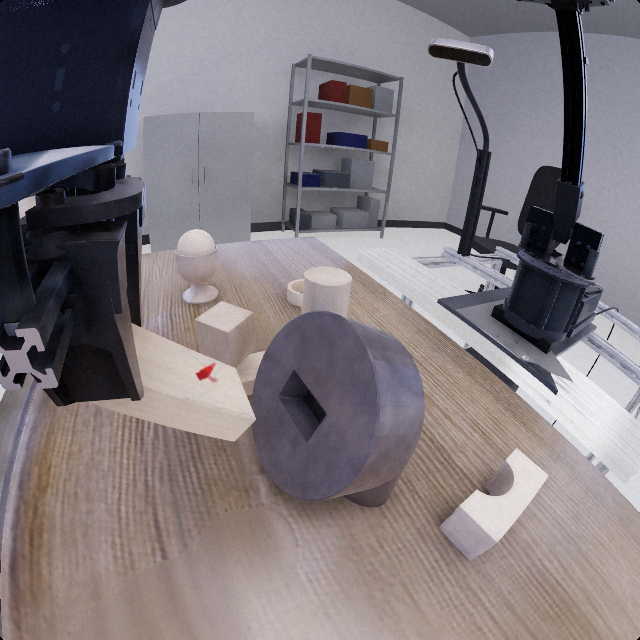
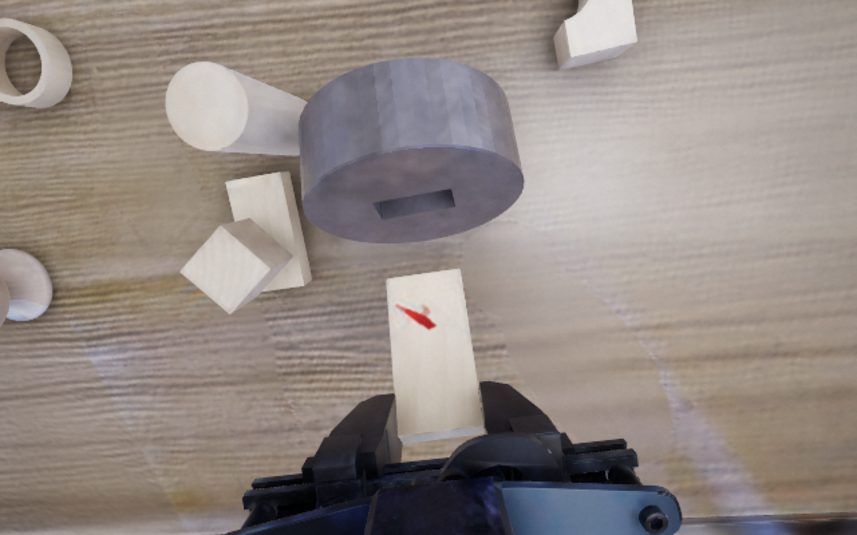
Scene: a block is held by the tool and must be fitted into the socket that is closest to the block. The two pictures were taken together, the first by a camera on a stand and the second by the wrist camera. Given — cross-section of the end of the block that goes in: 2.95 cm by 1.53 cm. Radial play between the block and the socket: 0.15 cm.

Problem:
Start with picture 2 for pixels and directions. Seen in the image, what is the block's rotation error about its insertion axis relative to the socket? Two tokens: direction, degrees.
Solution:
clockwise 5
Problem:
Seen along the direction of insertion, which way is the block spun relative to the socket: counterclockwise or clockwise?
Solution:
It's spun clockwise.
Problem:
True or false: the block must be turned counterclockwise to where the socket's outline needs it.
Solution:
True
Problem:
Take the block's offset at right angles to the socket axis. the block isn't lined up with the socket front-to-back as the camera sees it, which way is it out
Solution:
back, away from the camera
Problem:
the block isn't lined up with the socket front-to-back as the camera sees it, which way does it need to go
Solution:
forward, toward the camera
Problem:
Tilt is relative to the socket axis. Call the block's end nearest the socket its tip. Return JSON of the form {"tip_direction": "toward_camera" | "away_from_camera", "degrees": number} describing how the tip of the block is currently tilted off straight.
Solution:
{"tip_direction": "away_from_camera", "degrees": 12}
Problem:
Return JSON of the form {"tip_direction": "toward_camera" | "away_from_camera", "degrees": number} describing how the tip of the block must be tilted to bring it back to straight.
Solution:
{"tip_direction": "toward_camera", "degrees": 12}
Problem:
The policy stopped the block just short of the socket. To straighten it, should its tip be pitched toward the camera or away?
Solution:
Its tip should be pitched toward the camera.
